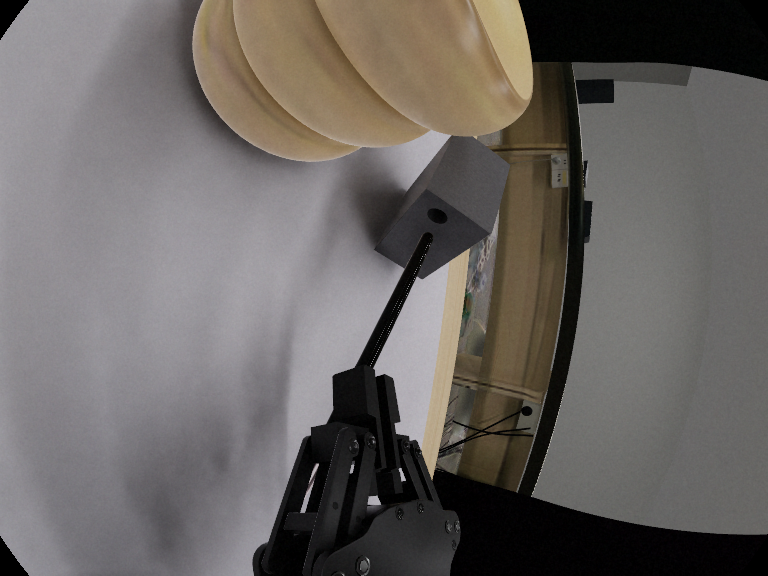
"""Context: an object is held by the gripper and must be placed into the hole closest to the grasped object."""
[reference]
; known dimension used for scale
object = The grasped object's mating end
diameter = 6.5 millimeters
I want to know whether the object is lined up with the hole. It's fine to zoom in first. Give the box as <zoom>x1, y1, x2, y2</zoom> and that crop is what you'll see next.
<zoom>370, 180, 470, 280</zoom>
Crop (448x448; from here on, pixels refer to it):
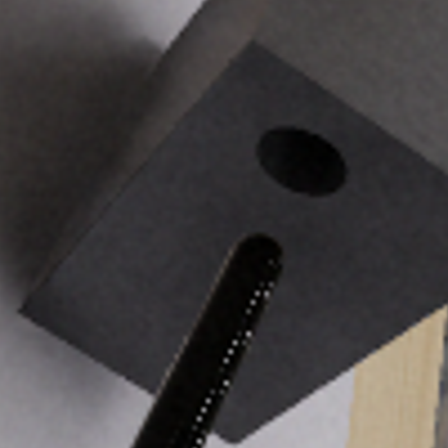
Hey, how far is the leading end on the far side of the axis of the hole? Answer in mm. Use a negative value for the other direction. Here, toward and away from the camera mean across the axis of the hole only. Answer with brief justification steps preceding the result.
Leading end at (267, 238), hole at (301, 162)
Gap along the axis ≈ 5.9 mm
Pushed straight in, it lands at (286, 197)
Its miss has a component of 38.2 px farther from the camera
Scale that way ≈ 6.1 px/mm
Offset = 38.2 / 6.1 = 6.3 mm
Answer: 6.3
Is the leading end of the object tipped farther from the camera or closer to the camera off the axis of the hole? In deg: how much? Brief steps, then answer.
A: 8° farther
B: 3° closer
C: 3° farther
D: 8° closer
Leading end at (267, 238)
20 mm back along its center line: (189, 402)
If it were straight, that would be at (197, 392)
The difference has a component of 14.5 px farther from the camera
At about 5.13 px/mm, that's 14.5 / 5.13 = 2.8 mm
Its back end leans asin(2.8 / 20) = 8° that way, so its leading end points closer to the camera
Answer: D
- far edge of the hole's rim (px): (289, 189)
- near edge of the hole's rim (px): (314, 133)
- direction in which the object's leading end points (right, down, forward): [0.43, -0.86, 0.27]
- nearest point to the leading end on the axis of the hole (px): (282, 203)
